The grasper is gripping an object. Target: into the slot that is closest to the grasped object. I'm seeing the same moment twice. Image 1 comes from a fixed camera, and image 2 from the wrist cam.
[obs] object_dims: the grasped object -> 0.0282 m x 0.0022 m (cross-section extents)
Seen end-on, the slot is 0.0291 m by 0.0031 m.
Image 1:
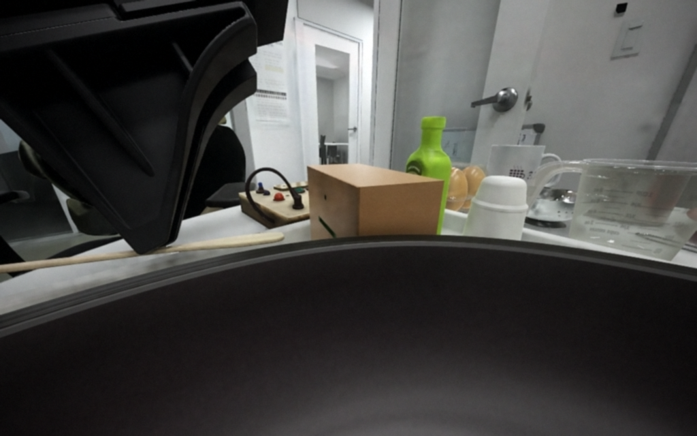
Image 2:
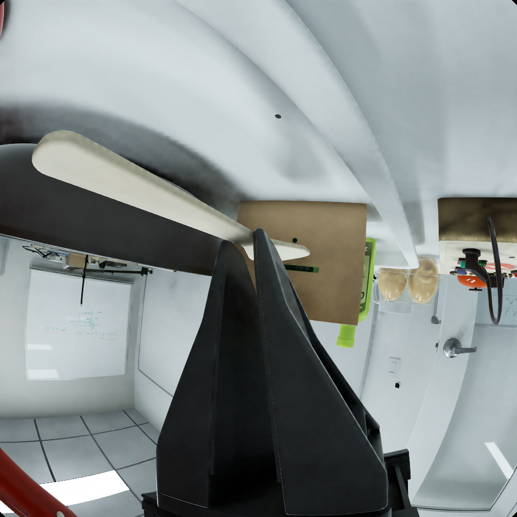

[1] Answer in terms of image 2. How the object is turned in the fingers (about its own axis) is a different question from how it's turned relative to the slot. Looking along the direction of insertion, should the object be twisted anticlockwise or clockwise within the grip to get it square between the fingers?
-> anticlockwise
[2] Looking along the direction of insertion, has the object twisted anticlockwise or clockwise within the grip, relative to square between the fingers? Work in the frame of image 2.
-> clockwise
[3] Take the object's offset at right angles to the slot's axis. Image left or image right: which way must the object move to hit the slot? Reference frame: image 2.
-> Image left
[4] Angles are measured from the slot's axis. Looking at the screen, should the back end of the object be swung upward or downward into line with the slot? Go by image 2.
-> upward
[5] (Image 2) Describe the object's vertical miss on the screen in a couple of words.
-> Too far up
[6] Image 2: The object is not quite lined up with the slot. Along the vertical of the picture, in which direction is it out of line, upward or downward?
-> Upward
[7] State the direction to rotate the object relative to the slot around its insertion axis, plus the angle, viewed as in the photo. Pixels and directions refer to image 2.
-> clockwise, 13°
